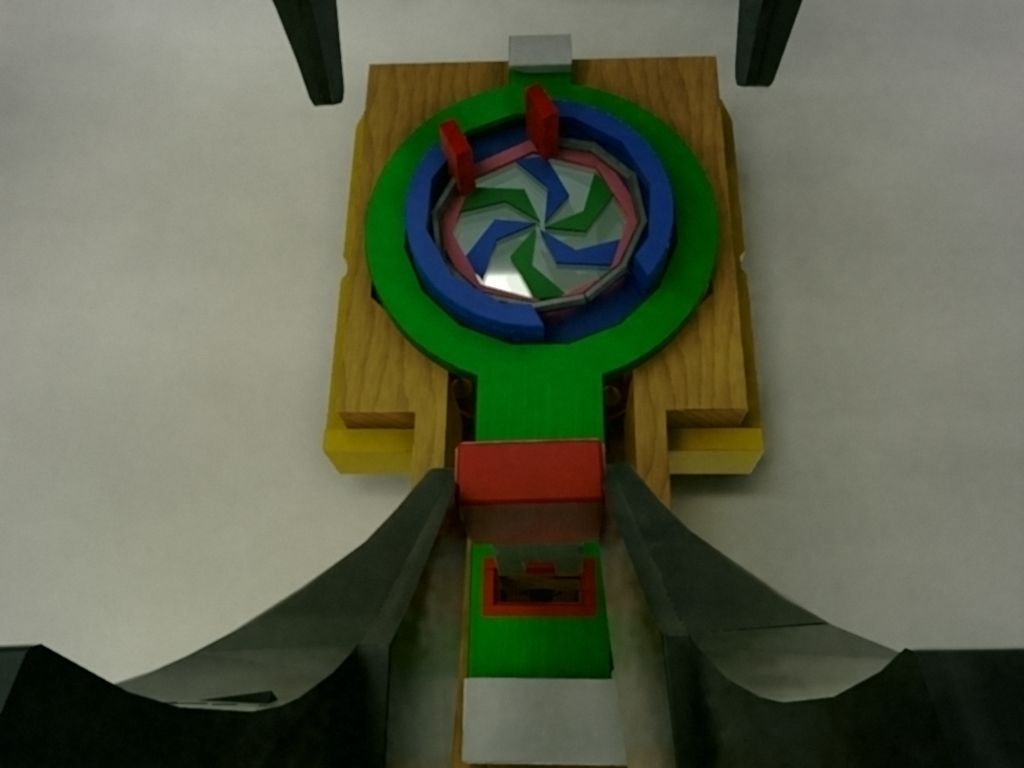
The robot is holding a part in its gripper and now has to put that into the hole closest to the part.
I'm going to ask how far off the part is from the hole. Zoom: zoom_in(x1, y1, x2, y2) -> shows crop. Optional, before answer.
zoom_in(430, 440, 630, 640)
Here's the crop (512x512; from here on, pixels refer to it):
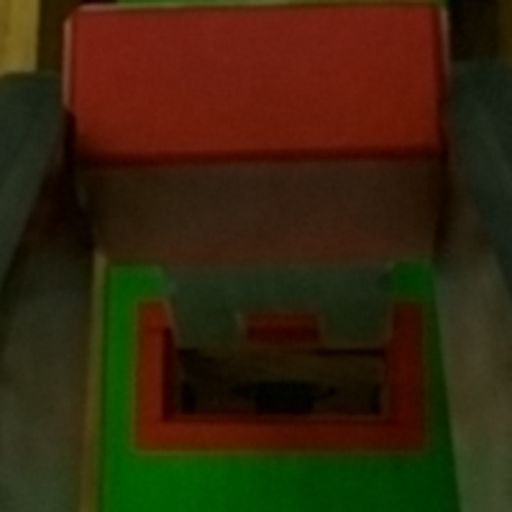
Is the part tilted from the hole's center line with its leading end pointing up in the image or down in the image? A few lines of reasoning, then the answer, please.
Leading end at [284, 325]
50 mm back along its center line: [257, 89]
If it were straight, that would be at [266, 142]
The difference has a component of 53.6 px up in the image
At about 16.8 px/mm, that's 53.6 / 16.8 = 3.2 mm
Its top leans asin(3.2 / 50) = 4° that way, so its leading end points down in the image
Final answer: down
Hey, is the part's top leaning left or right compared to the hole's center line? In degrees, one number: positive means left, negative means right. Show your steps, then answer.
Leading end at [284, 325]
50 mm back along its center line: [257, 89]
If it were straight, that would be at [266, 142]
The difference has a component of 8.7 px left
At about 17.45 px/mm, that's 8.7 / 17.45 = 0.5 mm
Its top leans asin(0.5 / 50) = 1° that way, so its leading end points right
Final answer: 1
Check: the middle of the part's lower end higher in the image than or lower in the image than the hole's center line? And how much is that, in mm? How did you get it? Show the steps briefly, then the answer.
Leading end at [284, 325], hole at [279, 375]
Gap along the axis ≈ 7.0 mm
Pushed straight in, it lands at [286, 344]
Its miss has a component of 30.6 px up in the image
Scale that way ≈ 12.72 px/mm
Offset = 30.6 / 12.72 = 2.4 mm
Final answer: 2.4 mm higher
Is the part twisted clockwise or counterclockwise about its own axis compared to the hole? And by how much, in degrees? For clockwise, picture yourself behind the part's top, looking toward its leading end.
1° counterclockwise
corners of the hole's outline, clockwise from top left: [169, 333], [390, 333], [391, 417], [167, 416]
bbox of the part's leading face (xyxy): [190, 302, 379, 349]
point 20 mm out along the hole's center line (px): [273, 321]
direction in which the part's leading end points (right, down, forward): [0.06, 0.45, 0.89]
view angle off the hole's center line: 11°
